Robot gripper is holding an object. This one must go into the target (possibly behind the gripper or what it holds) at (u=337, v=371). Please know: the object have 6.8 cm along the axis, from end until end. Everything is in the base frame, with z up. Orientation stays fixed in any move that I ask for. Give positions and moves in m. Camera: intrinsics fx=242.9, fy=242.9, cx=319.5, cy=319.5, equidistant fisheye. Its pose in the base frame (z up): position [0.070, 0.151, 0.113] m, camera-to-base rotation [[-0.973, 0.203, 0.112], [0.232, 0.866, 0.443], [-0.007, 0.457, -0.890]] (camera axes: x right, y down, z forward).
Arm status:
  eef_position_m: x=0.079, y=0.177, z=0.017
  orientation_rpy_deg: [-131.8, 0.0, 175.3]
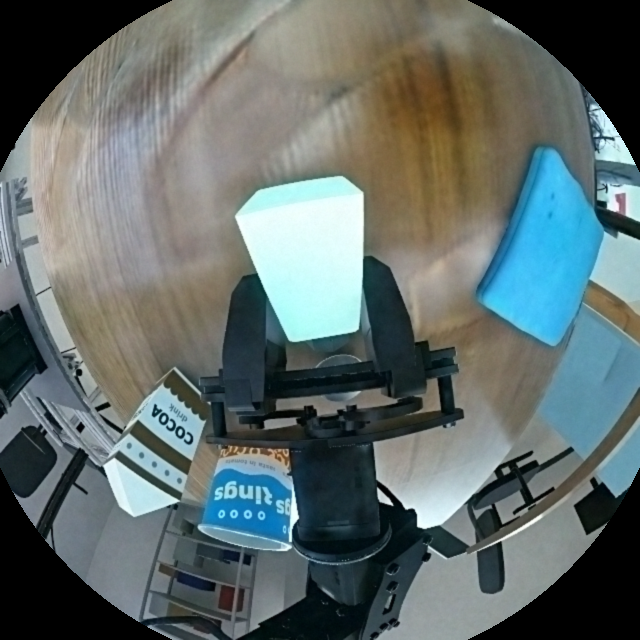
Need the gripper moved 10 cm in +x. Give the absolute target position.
x=0.179, y=0.177, z=0.017
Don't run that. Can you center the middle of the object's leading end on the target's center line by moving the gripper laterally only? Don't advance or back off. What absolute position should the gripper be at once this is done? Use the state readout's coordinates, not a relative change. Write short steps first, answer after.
Now at x=0.079, y=0.177, z=0.017
Move by x=-0.001, y=0.000, z=0.004
x: 0.079 - 0.001 = 0.078
y: 0.177 + 0.000 = 0.177
z: 0.017 + 0.004 = 0.021
Answer: x=0.078, y=0.177, z=0.021
